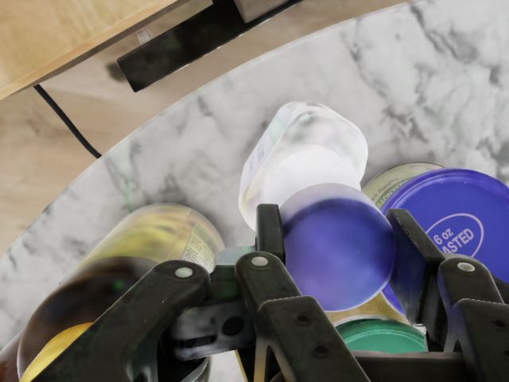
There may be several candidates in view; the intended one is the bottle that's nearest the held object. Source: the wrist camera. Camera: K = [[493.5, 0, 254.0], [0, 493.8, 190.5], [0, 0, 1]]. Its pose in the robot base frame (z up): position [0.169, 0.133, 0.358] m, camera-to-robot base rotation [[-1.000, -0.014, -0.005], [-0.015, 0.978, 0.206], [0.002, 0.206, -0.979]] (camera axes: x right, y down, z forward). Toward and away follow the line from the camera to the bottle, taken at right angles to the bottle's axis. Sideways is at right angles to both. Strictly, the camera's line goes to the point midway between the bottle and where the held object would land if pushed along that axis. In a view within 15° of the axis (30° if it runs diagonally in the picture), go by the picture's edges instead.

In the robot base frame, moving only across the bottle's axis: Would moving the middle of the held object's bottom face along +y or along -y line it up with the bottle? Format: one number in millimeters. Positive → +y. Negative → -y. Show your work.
Move right ≈ 2.3 mm, along [-0.88, -0.48, 0.00]
Move farther from the camera ≈ -10.1 mm, along [-0.48, 0.88, 0.00]
y: 2.3 × -0.48 + -10.1 × 0.88 = -10.0 mm
Answer: -10.0
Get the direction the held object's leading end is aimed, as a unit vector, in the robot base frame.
[0.05, -0.11, -0.99]
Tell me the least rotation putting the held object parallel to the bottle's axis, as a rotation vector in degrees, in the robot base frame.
[6, 3, 0]
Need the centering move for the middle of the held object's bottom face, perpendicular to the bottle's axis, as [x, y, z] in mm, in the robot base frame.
[2.8, -10.0, 0.0]
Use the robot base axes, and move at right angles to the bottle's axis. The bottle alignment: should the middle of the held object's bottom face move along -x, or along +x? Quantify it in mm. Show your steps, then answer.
Move right ≈ 2.3 mm, along [-0.88, -0.48, 0.00]
Move farther from the camera ≈ -10.1 mm, along [-0.48, 0.88, 0.00]
x: 2.3 × -0.88 + -10.1 × -0.48 = 2.8 mm
Answer: +x, 2.8 mm
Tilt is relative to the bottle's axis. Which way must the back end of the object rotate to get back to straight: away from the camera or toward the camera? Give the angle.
Toward the camera, 7°
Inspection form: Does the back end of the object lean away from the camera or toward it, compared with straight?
The back end leans 7° away from the camera.
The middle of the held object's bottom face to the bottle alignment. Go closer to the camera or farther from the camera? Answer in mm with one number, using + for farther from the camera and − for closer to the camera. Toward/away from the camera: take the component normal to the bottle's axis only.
-10.1
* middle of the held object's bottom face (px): (326, 236)
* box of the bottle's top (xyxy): [265, 149, 361, 243]
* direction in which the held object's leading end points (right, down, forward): [-0.05, -0.31, 0.95]
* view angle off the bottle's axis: 14 degrees
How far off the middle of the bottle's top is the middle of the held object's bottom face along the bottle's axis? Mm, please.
Unclear from nearly end-on: probably 1 to 21 mm. A look from the side would settle it.
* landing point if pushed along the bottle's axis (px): (319, 222)
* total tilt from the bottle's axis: 7 degrees
